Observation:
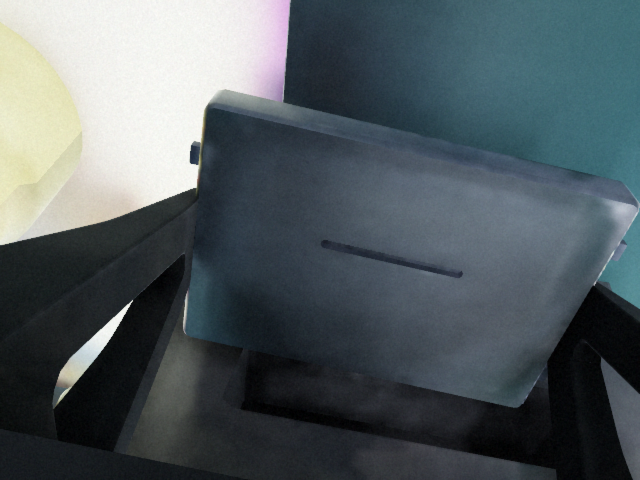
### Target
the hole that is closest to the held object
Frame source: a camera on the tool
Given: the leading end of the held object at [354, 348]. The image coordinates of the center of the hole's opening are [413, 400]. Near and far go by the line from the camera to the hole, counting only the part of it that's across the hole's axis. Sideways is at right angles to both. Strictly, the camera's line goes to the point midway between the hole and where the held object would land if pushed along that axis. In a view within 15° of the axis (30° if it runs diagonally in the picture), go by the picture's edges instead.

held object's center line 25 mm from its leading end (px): [381, 266]
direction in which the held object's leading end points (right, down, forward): [-0.20, 0.81, 0.55]
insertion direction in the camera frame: [-0.14, 0.74, 0.66]
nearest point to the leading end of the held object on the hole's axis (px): [420, 384]
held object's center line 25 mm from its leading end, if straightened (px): [375, 274]
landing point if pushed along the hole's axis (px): [349, 365]
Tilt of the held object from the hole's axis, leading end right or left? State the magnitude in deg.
left, 0.7 degrees
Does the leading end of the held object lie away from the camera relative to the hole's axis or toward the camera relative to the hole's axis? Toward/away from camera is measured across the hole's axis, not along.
away
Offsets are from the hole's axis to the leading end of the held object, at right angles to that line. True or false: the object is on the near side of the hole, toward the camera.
False
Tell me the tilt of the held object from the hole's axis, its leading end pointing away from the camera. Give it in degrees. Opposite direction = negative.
-8.0
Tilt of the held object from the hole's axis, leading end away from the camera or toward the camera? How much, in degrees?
toward, 8.0 degrees
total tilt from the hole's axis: 8.0 degrees
